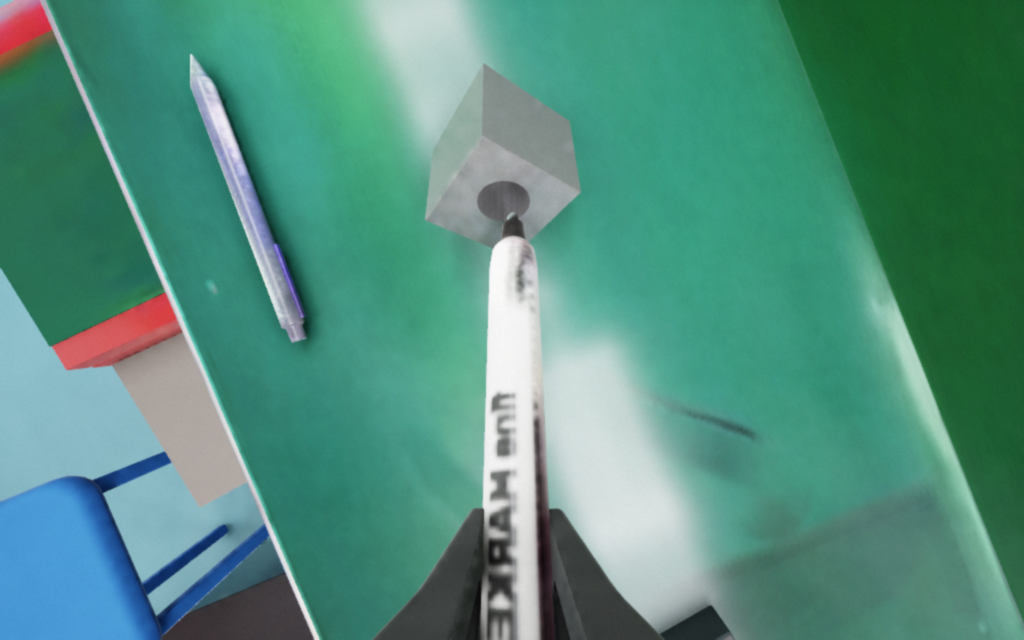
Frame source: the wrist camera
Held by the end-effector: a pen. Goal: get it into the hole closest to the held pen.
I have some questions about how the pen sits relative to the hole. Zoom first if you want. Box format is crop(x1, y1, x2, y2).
crop(390, 150, 610, 370)
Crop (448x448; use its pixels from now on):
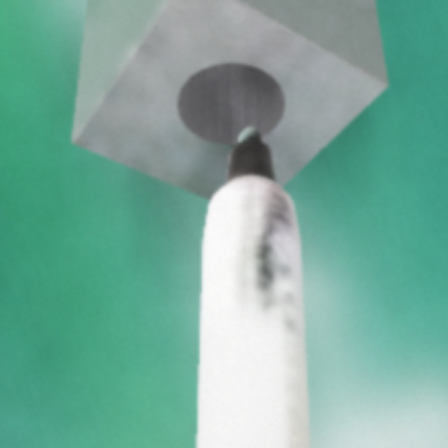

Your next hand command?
Shift the pen 3.4 mm to the left and 3.5 mm nearer to the camera. Then slide it straight in.

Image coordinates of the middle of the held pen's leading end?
(250, 130)

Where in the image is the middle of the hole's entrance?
(231, 106)

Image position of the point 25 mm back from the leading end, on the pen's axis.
(251, 237)

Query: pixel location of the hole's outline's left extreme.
(177, 107)

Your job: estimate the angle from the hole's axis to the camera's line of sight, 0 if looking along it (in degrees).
43.5

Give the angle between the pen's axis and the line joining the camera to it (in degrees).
44.2

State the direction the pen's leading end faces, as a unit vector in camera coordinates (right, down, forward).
[-0.01, -0.86, 0.51]

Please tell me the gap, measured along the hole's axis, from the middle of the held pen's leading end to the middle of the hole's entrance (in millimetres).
2.5

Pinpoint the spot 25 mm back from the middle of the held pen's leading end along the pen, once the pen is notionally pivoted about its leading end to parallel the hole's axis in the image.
(254, 238)
